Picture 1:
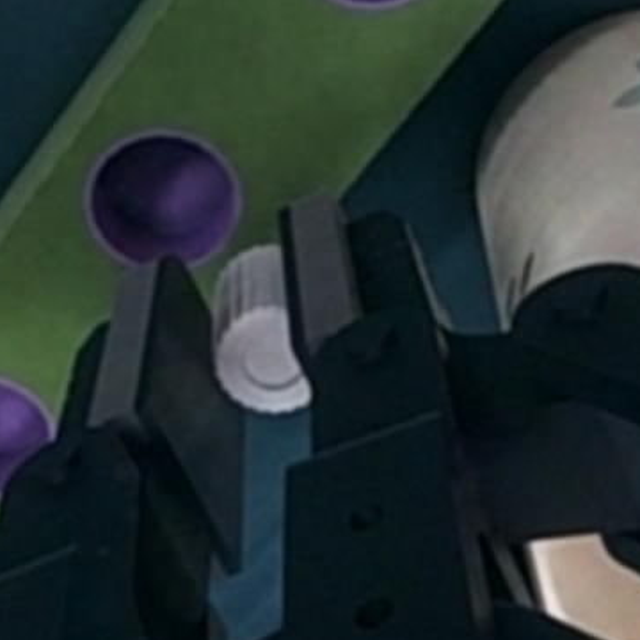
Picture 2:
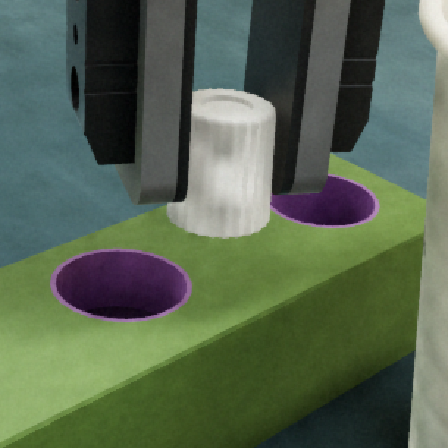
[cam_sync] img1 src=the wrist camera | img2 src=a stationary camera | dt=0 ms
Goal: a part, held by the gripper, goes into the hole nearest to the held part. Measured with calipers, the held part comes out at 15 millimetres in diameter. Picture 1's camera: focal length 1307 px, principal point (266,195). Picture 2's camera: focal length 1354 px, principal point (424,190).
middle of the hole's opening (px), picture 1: (163,202)
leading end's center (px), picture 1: (271,297)
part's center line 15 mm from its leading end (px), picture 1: (273,350)
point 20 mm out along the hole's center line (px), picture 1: (157,269)
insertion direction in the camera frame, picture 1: [-0.04, -0.41, 0.91]
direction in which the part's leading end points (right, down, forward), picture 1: [-0.01, -0.35, 0.94]
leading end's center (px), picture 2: (218,217)
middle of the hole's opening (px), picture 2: (122,283)
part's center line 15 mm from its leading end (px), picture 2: (225,123)
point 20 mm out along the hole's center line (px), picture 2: (129,171)
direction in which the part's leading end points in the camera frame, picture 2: [-0.13, 0.91, 0.39]
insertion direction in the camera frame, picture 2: [-0.16, 0.88, 0.45]
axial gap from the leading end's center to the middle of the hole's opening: 17 mm
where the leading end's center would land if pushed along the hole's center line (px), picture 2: (208,315)
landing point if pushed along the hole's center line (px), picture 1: (266,237)

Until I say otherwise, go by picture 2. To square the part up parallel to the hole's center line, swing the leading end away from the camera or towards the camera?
away

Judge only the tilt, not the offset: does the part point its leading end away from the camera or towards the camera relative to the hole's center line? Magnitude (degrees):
towards, 4°

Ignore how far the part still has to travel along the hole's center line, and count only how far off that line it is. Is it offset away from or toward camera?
Toward

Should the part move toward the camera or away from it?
away
